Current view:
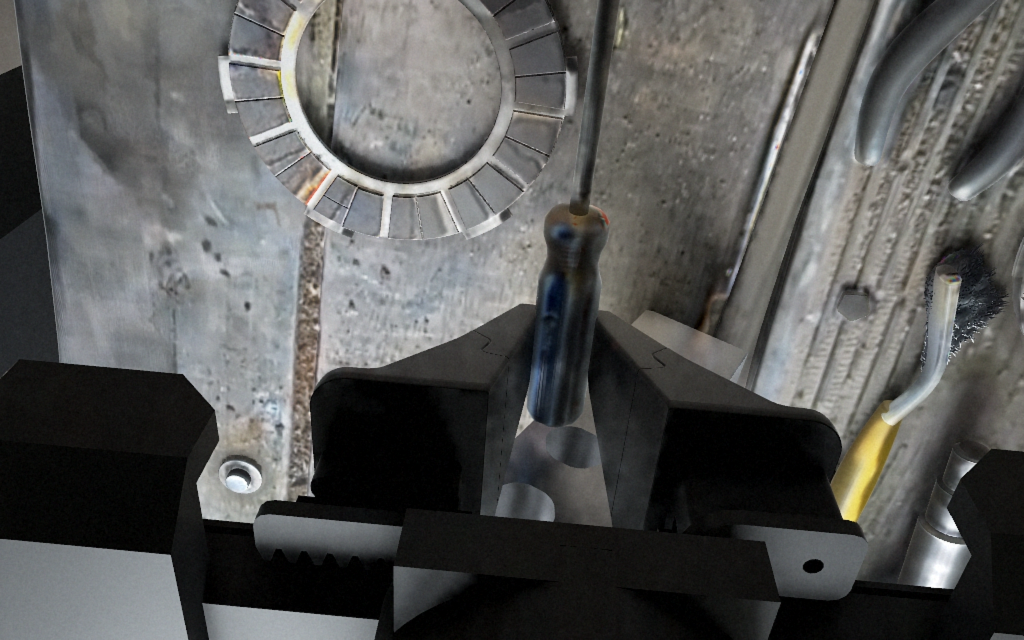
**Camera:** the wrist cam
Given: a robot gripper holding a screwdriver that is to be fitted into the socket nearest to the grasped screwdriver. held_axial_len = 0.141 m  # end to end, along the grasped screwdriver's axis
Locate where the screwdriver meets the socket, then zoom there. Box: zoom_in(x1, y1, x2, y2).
zoom_in(430, 230, 760, 560)
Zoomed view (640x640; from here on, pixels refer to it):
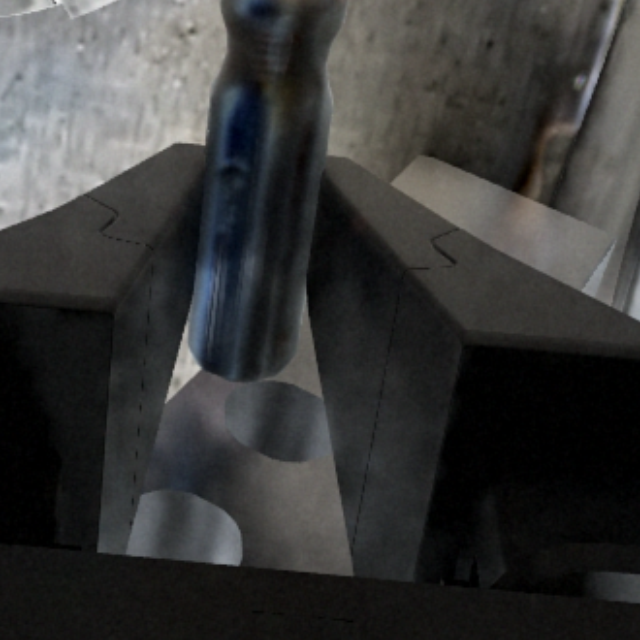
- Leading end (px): [238, 362]
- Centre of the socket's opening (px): [282, 420]
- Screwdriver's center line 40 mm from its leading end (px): [273, 93]
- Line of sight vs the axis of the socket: 52 degrees
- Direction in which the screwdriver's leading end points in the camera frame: [-0.08, 0.85, 0.52]
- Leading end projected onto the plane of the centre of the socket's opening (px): [234, 378]
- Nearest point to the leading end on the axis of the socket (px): [286, 404]
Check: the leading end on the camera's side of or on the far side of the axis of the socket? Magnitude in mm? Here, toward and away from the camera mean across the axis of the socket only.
Far side, 6 mm
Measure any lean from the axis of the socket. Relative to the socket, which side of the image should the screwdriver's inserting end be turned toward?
Left
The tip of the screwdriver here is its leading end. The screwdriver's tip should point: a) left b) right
a
